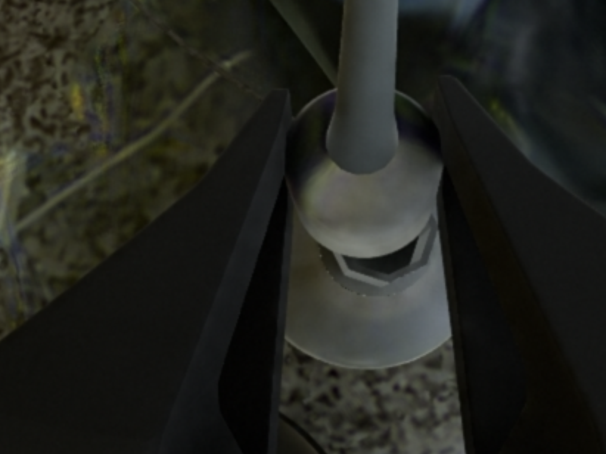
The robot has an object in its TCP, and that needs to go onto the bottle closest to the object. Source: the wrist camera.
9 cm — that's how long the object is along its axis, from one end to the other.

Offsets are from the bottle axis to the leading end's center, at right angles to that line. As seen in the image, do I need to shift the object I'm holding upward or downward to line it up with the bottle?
downward
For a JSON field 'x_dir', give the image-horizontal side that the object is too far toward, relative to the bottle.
left
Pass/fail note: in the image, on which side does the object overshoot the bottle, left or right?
Left
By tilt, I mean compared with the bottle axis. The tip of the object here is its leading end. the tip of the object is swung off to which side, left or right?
right
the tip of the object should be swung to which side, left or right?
left
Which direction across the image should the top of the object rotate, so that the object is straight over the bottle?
Right
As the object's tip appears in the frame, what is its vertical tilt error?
Tip tilted down
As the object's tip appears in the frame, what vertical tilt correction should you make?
Tip tilted up
